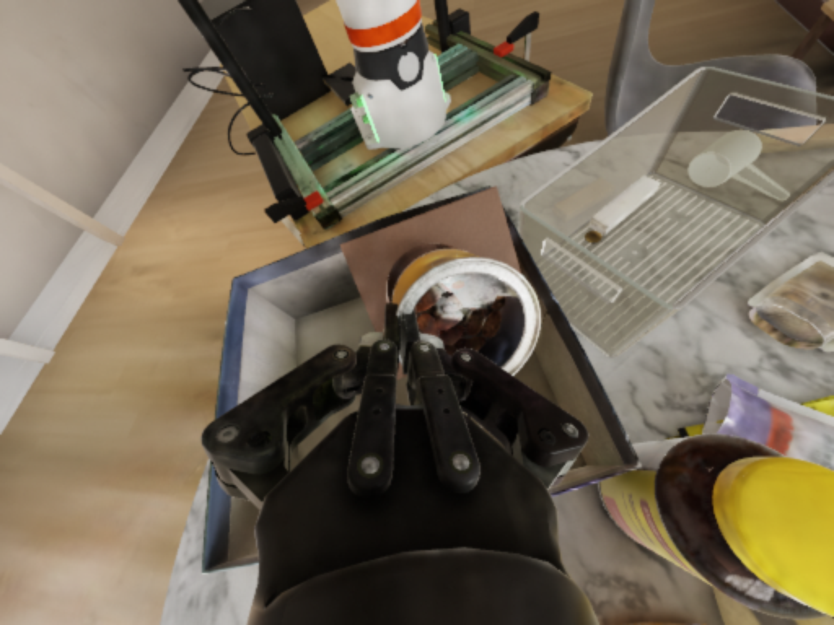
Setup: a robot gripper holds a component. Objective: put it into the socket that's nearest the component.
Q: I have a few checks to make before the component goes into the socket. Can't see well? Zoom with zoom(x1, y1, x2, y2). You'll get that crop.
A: zoom(370, 210, 570, 410)
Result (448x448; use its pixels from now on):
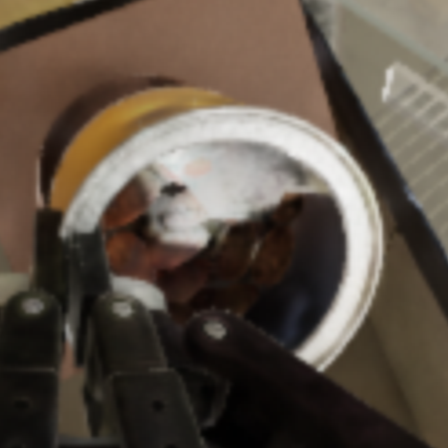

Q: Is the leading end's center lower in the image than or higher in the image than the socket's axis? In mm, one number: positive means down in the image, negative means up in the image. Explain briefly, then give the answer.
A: Leading end at (171, 210), socket at (145, 184)
Gap along the axis ≈ 35.5 mm
Pushed straight in, it lands at (157, 194)
Its miss has a component of 9.6 px down in the image
Scale that way ≈ 2.51 px/mm
Offset = 9.6 / 2.51 = 3.8 mm
Answer: 3.8

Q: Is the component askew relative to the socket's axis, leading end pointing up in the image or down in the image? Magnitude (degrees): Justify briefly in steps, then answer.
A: Leading end at (171, 210)
50 mm back along its center line: (215, 262)
If it were straight, that would be at (200, 243)
The difference has a component of 19.1 px down in the image
At about 3.58 px/mm, that's 19.1 / 3.58 = 5.3 mm
Its tail end leans asin(5.3 / 50) = 6° that way, so its leading end points up in the image
Answer: Up, 6°

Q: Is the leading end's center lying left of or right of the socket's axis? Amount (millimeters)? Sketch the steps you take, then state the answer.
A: Leading end at (171, 210), socket at (145, 184)
Gap along the axis ≈ 35.5 mm
Pushed straight in, it lands at (157, 194)
Its miss has a component of 12.8 px right
Scale that way ≈ 2.52 px/mm
Offset = 12.8 / 2.52 = 5.1 mm
Answer: Right, 5.1 mm

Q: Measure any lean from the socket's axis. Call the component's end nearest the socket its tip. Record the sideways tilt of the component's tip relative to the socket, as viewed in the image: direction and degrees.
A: Left, 5°

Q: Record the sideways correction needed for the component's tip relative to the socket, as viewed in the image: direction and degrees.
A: Right, 5°

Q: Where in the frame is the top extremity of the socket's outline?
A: (146, 72)

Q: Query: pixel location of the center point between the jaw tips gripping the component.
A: (64, 239)

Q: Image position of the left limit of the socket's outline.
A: (35, 185)

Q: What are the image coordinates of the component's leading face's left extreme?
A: (48, 214)

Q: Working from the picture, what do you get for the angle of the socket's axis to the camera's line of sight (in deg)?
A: 11°

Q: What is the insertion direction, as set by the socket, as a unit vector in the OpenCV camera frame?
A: [-0.06, -0.21, 0.98]

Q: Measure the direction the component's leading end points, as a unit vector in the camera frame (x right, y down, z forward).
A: [-0.14, -0.31, 0.94]

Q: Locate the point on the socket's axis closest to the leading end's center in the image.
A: (157, 199)
